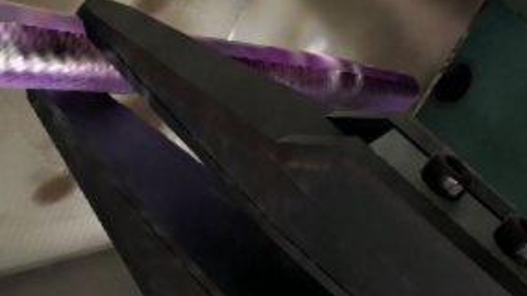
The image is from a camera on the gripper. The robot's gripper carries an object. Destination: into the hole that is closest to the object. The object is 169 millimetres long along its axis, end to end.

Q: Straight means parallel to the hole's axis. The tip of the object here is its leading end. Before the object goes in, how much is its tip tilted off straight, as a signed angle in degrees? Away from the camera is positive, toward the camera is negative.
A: +5°
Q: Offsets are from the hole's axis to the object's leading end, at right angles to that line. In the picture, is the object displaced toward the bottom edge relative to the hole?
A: Yes
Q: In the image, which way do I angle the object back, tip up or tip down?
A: Tip up
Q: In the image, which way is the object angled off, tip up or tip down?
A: Tip down
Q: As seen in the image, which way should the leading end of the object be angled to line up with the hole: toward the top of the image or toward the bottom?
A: top
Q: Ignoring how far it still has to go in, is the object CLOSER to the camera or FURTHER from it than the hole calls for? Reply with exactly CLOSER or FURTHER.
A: CLOSER
